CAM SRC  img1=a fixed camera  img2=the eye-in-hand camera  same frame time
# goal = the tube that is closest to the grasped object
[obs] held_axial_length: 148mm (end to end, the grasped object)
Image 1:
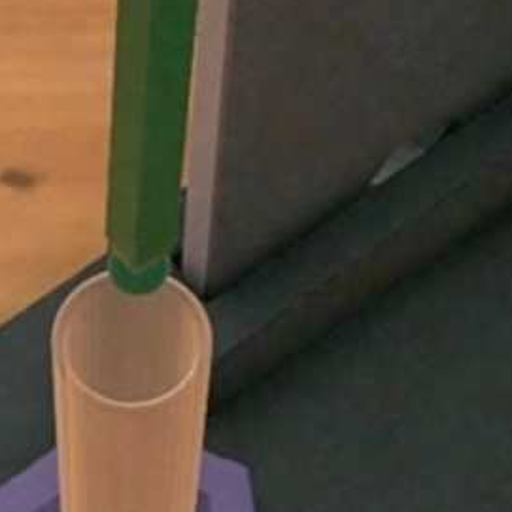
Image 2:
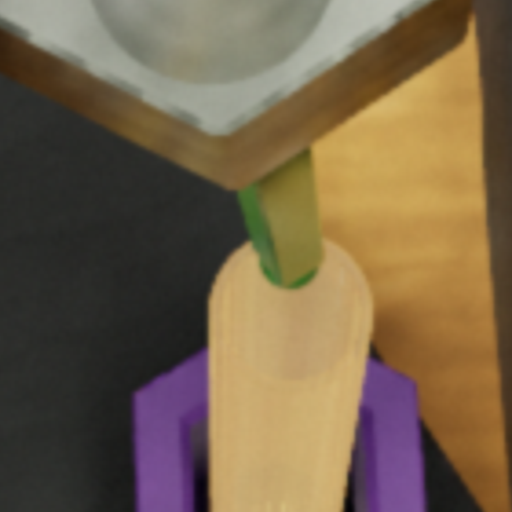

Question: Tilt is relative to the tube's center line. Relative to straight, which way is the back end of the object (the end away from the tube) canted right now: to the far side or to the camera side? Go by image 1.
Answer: Far side
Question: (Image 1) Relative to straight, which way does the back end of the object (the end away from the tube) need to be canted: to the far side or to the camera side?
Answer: Camera side
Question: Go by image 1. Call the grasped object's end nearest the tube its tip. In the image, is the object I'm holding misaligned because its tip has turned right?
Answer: No
